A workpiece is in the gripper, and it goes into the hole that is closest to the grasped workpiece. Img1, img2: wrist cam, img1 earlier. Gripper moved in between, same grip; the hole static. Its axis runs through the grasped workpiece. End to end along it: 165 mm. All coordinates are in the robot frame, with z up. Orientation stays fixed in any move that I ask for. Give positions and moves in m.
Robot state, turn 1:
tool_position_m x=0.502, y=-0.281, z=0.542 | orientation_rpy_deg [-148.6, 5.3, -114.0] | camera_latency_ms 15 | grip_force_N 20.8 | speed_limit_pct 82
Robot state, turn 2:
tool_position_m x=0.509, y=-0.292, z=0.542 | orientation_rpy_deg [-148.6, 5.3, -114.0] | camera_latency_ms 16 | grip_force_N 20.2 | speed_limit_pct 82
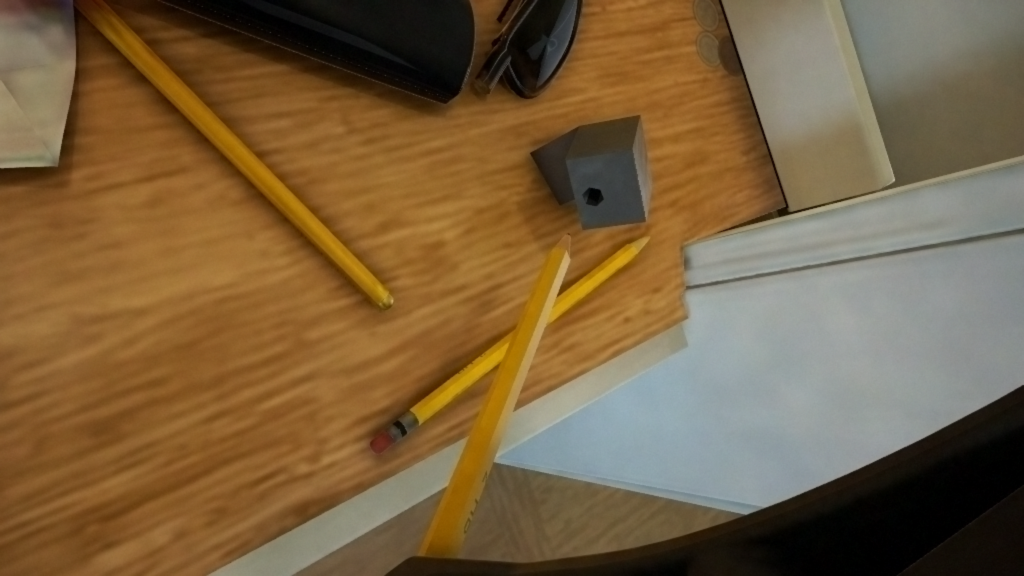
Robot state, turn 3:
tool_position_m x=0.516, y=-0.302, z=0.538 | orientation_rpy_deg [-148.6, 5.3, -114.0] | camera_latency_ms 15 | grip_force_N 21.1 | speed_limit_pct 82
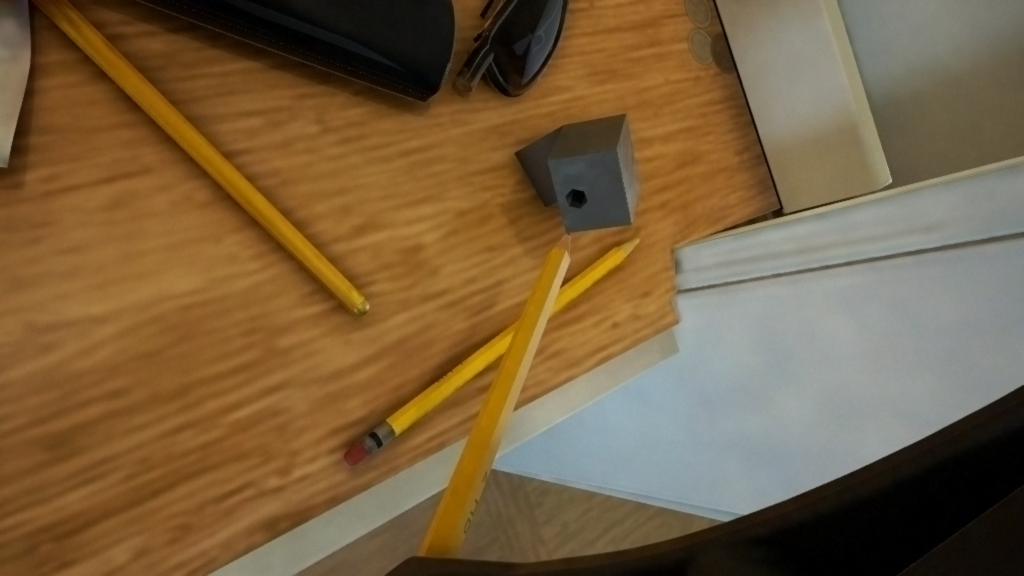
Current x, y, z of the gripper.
x=0.516, y=-0.302, z=0.538
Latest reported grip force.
21.1 N
